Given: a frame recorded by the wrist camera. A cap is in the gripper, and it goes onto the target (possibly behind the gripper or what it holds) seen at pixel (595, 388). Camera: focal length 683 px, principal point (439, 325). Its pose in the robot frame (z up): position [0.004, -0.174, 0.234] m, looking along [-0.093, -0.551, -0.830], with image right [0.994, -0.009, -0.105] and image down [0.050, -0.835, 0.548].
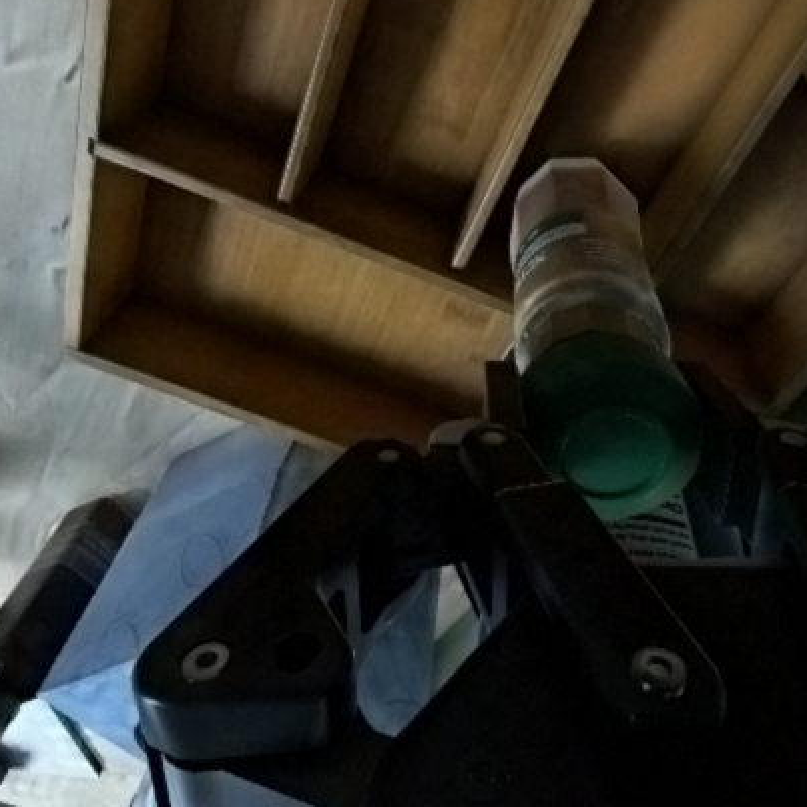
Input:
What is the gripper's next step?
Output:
Tilt the cap's rear end 6° to the left and 6° further from the camera, pivoting on its leading end. Shift the cap 2.0 mm further from the camera. Then guide it straight on.
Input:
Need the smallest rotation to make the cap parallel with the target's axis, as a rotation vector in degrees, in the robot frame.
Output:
[7, -4, 0]
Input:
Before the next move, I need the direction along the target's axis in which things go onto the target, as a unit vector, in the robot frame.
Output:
[0.00, 0.00, -1.00]
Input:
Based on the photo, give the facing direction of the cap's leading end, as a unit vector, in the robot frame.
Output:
[-0.07, -0.13, -0.99]
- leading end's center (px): (596, 409)
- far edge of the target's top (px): (602, 441)
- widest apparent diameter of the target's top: 145 px
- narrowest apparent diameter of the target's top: 110 px
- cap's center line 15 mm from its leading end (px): (608, 447)
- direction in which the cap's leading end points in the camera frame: [0.03, -0.44, 0.90]
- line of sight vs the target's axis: 39°
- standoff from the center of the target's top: 10.2 mm
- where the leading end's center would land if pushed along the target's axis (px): (593, 382)
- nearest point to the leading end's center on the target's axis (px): (599, 415)
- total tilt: 8°
